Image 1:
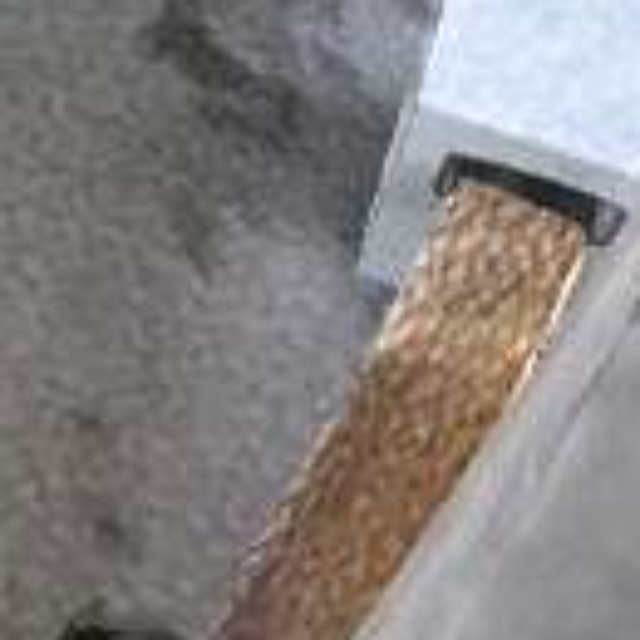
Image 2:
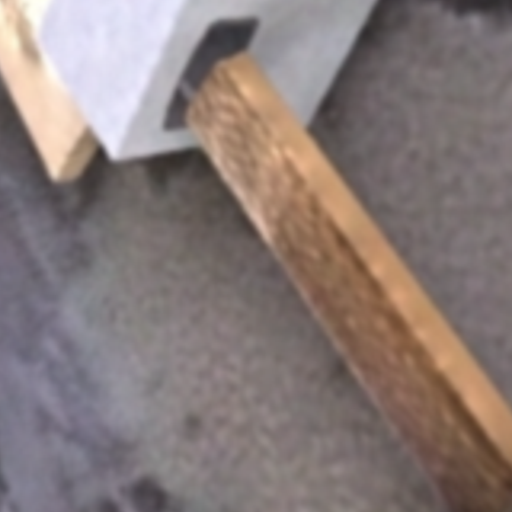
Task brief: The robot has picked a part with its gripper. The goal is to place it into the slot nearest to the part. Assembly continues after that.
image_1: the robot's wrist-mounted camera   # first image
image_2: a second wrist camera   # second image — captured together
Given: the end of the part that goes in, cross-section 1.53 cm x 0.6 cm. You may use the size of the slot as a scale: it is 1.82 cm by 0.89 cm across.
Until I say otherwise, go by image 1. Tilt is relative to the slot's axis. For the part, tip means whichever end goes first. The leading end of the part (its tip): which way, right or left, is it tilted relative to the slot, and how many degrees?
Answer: Right, 12°
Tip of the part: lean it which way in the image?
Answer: Left
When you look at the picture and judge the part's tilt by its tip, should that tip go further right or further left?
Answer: The tip should go further left.
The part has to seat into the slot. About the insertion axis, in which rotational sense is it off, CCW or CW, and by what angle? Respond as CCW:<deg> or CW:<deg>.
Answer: CCW:10
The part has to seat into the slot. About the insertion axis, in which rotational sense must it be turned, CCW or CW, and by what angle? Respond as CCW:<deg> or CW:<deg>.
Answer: CW:10
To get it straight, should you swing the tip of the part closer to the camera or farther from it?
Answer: farther
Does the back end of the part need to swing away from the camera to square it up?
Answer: No
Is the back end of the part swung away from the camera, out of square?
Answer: Yes
